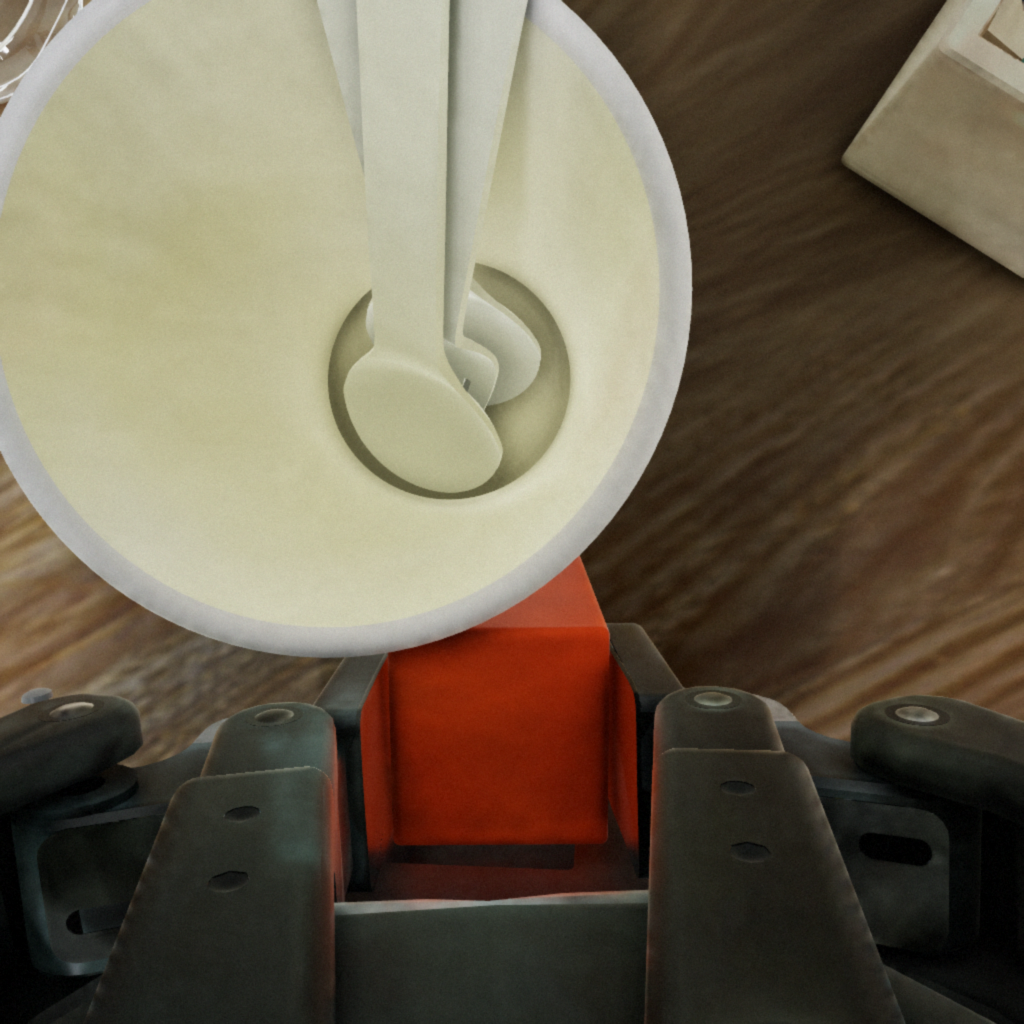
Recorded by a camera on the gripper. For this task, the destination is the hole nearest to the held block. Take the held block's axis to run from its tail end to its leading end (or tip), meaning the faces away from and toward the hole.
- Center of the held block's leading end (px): (502, 755)
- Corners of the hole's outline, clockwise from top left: (430, 726), (581, 730), (573, 870), (349, 861)
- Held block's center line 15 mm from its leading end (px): (501, 667)
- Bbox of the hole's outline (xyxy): [349, 726, 581, 870]
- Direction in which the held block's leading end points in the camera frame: [0.01, 0.99, 0.15]
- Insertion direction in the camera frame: [0.00, 1.00, 0.07]
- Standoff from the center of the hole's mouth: 5.4 mm
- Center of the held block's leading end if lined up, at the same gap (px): (487, 751)
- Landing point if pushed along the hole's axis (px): (502, 787)

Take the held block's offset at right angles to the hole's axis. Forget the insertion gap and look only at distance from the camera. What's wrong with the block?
Too close to the camera.

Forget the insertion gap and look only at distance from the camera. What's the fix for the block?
Move it away from the camera.

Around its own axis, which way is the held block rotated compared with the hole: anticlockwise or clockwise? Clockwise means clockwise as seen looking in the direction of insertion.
Anticlockwise

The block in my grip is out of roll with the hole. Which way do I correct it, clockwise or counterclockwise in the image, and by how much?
Clockwise, by 5°.

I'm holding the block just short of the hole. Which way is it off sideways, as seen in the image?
Right.

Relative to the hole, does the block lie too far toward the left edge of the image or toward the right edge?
It lies too far toward the right edge.

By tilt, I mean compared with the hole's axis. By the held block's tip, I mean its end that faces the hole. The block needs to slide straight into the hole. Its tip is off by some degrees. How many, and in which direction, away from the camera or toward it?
5 degrees, away from the camera.

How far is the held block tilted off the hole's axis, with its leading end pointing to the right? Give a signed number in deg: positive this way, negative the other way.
0
